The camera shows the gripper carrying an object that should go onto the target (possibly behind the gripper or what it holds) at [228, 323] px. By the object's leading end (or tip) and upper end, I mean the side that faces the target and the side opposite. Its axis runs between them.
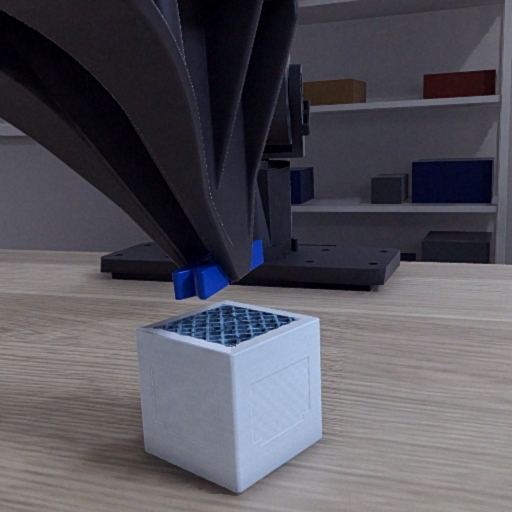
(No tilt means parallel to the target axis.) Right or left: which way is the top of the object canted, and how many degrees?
Left, 3 degrees

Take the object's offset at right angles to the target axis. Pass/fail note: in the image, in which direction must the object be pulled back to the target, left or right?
Right

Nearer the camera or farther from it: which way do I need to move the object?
Nearer the camera.

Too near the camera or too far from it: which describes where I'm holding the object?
Too far from it.

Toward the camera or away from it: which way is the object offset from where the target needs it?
Away
